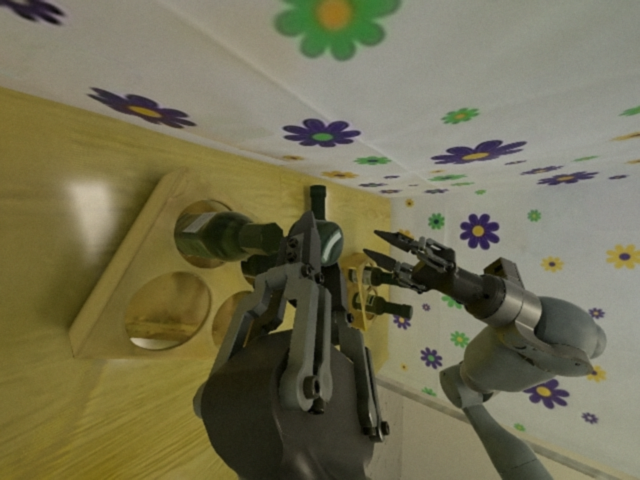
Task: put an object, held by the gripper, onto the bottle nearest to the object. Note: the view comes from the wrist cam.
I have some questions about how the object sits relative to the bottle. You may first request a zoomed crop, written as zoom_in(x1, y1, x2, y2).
zoom_in(230, 160, 360, 290)
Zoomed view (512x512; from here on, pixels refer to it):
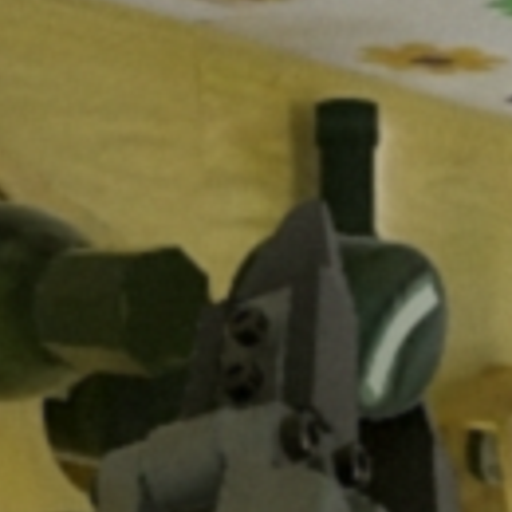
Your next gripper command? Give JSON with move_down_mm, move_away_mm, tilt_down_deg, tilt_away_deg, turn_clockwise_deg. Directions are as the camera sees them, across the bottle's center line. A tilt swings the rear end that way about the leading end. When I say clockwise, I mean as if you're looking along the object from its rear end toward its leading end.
{"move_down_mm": 0.9, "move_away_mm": -9.2, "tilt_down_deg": -5, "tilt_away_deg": 4, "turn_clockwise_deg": 0}
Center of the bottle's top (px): (166, 310)
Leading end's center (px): (283, 311)
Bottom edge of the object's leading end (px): (273, 391)
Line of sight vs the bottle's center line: 42.0°
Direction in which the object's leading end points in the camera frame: [-0.75, -0.13, 0.65]
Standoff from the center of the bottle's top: 22.3 mm
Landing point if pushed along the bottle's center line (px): (200, 307)
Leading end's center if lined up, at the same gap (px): (250, 314)
